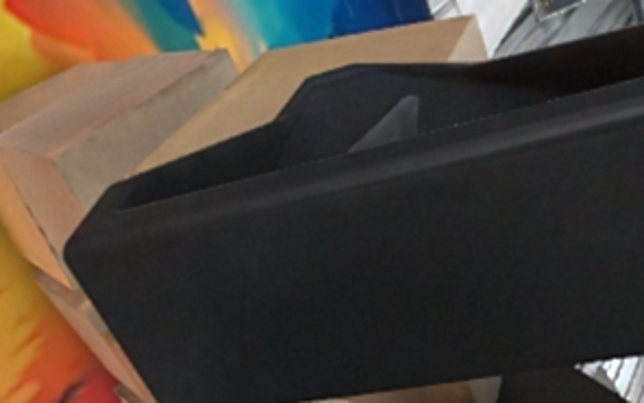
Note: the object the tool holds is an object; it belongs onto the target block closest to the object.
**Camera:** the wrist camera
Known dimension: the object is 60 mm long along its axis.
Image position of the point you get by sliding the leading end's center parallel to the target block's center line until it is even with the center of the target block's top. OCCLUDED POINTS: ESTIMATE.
(205, 189)

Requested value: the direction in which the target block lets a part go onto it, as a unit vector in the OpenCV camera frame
[-0.68, 0.03, 0.73]

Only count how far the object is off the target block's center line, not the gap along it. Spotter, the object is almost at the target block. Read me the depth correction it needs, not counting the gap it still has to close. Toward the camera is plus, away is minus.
+2 mm

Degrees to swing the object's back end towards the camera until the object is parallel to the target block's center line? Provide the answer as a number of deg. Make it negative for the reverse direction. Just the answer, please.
10

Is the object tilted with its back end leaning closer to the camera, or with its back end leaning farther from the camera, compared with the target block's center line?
farther

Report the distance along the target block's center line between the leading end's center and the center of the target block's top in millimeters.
22 mm

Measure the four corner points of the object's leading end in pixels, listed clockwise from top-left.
(123, 178), (265, 50), (337, 215), (238, 377)

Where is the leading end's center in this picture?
(252, 200)

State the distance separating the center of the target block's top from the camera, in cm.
17.1 cm

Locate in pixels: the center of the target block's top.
(198, 189)

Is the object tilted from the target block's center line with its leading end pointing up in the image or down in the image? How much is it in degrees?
10 degrees down

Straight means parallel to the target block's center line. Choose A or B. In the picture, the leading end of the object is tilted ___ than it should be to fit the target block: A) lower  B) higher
A

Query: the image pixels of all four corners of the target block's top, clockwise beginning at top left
(50, 159), (227, 46), (304, 211), (165, 348)
